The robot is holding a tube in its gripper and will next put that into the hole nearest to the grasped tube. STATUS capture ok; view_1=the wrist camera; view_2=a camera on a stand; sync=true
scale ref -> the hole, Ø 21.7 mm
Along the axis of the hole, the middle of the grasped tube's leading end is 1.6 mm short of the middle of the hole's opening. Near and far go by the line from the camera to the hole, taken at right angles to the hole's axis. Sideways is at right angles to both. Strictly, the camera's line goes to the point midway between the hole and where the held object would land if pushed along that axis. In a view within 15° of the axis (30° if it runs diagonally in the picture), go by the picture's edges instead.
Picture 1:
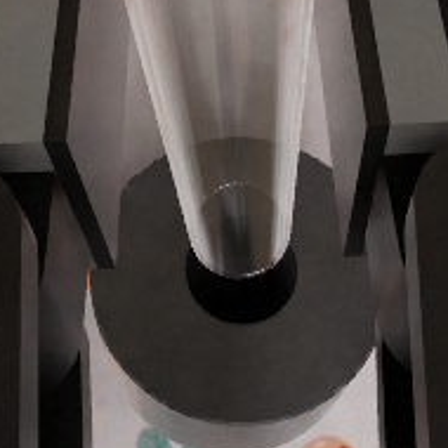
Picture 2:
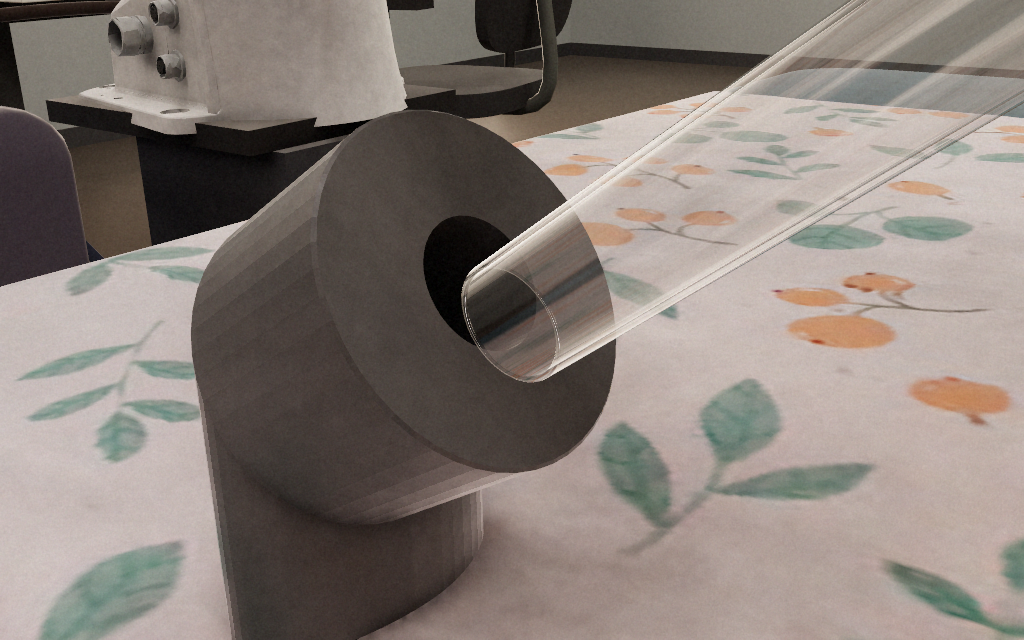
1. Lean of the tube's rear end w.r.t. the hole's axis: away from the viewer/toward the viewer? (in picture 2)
away
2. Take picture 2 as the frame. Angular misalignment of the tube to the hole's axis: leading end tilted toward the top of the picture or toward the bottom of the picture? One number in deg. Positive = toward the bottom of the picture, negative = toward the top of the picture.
4
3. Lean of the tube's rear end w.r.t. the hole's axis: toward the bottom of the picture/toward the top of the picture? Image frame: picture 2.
up
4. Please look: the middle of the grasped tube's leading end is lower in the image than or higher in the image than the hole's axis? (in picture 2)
lower
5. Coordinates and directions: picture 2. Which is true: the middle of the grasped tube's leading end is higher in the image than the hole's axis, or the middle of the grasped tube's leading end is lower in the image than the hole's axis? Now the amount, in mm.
lower, 7 mm
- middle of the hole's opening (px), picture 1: (241, 268)
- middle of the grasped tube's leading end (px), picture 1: (239, 229)
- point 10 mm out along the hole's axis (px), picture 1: (244, 250)
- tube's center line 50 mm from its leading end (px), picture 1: (231, 126)
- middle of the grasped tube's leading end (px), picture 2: (511, 322)
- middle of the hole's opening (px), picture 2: (482, 282)
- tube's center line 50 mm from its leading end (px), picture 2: (787, 143)
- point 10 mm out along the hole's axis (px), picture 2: (525, 257)
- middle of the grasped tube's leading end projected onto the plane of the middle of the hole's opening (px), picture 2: (504, 325)
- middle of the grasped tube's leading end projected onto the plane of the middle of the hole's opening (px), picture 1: (239, 232)
